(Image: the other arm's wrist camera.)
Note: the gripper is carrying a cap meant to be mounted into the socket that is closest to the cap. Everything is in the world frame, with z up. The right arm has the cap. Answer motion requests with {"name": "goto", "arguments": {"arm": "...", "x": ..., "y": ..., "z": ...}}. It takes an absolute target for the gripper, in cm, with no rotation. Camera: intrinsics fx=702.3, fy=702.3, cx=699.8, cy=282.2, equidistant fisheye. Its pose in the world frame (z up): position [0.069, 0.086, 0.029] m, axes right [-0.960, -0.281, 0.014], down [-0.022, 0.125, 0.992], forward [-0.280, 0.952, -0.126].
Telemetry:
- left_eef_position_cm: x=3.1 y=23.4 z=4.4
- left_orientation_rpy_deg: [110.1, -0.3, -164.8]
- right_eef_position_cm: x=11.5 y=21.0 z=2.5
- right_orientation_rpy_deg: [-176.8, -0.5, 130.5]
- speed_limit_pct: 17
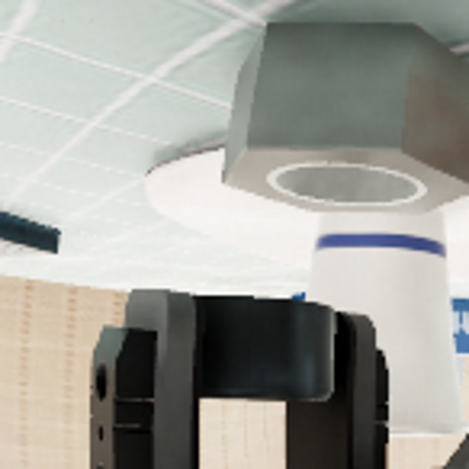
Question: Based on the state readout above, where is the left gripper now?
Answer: x=3.1 y=23.4 z=4.4
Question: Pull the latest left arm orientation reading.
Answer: [110.1, -0.3, -164.8]
